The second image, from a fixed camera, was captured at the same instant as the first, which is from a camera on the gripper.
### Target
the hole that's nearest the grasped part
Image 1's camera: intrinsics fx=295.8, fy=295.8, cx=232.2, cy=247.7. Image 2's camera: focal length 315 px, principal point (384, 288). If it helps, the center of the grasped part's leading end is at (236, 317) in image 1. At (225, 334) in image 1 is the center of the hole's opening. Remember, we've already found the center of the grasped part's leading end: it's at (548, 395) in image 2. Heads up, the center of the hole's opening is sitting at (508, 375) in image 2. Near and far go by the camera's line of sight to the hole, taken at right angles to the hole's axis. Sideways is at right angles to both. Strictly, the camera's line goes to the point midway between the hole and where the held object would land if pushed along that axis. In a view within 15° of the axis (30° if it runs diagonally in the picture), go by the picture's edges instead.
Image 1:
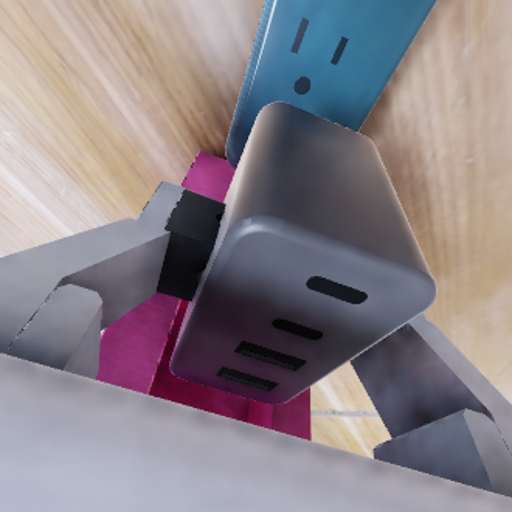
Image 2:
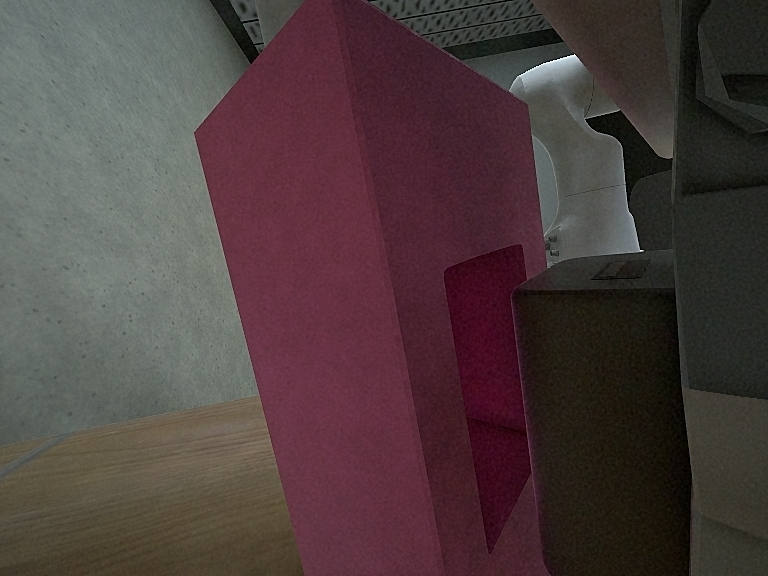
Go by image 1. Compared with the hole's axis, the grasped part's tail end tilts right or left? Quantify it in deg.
Right, 1°

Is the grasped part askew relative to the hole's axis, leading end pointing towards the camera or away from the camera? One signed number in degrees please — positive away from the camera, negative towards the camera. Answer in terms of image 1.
-1

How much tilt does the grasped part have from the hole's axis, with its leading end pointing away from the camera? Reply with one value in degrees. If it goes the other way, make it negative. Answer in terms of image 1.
-1

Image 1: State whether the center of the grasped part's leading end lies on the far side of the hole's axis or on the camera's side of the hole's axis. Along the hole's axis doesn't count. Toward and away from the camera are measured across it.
Far side

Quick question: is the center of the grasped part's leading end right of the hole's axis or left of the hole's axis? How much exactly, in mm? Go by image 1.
0 mm

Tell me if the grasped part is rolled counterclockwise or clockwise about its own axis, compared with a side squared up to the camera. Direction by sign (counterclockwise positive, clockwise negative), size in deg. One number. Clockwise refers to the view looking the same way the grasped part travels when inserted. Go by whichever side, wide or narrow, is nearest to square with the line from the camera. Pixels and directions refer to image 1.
20
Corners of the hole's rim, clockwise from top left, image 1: (193, 261), (280, 290), (270, 435), (143, 400)
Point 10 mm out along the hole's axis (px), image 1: (235, 318)
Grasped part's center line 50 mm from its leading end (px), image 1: (328, 179)
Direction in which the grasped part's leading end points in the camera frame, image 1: [-0.32, 0.65, 0.69]
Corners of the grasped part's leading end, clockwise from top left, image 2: (501, 290), (558, 259), (578, 461), (535, 566)
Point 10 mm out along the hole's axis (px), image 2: (568, 383)
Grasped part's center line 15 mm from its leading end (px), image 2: (666, 418)
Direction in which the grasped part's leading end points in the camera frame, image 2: [-0.71, 0.03, 0.70]
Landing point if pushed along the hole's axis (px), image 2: (507, 388)
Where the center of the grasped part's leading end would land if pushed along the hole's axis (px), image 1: (229, 328)

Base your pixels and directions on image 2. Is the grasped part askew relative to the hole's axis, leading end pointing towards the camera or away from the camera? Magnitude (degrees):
Away, 1°

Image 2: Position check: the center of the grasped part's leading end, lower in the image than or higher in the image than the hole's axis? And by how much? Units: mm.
Lower, 2 mm

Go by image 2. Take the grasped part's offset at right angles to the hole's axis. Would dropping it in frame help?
No
